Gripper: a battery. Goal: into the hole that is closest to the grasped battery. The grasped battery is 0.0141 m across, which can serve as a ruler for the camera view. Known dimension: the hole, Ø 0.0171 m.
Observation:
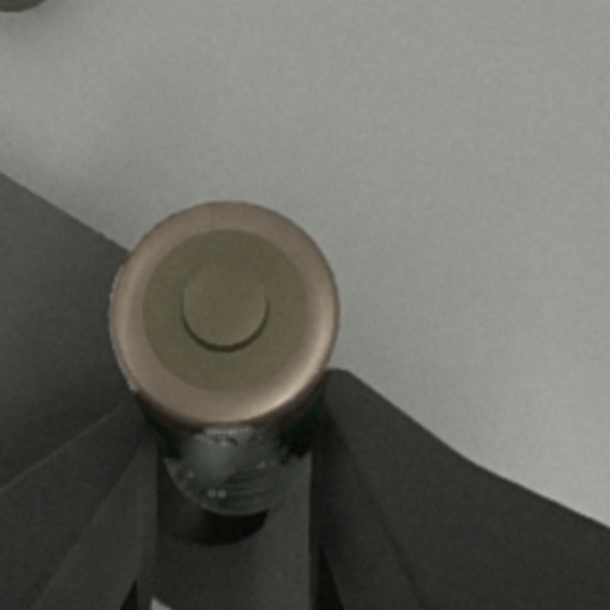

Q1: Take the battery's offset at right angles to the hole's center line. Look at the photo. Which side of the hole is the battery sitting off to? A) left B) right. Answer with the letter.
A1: B

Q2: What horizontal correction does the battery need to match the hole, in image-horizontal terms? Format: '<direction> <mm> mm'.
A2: left 1.8 mm

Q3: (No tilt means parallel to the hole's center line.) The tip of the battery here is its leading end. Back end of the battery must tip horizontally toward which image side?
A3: Right
